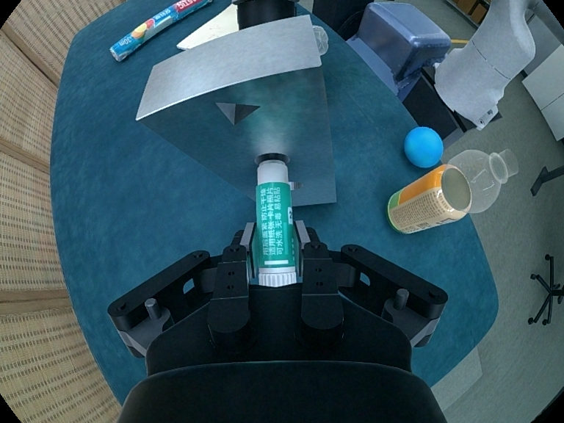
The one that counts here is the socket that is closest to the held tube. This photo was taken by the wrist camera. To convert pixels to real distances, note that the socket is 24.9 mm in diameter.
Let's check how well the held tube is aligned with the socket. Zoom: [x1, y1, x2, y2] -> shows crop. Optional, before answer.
[170, 120, 340, 290]
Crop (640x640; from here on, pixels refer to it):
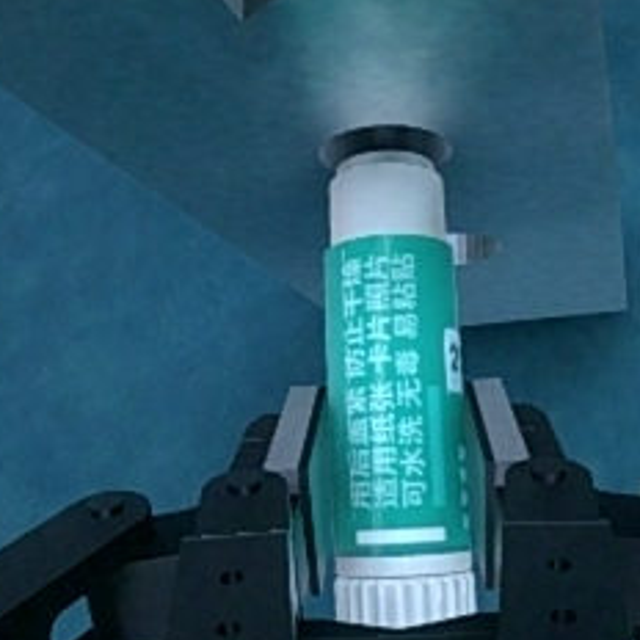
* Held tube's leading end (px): [385, 169]
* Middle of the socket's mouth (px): [385, 154]
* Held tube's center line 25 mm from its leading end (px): [390, 295]
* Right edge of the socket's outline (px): [451, 152]
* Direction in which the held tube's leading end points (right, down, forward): [-0.05, -0.98, 0.19]
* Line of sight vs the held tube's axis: 67°
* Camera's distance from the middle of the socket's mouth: 16.4 cm
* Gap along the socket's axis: 1 mm
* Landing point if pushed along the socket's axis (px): [385, 162]
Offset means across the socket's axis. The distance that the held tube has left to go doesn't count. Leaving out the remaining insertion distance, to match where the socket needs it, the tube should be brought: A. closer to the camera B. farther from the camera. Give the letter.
A
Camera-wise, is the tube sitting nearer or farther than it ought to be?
farther
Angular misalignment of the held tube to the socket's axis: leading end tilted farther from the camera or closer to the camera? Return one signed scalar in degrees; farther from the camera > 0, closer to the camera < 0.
-1
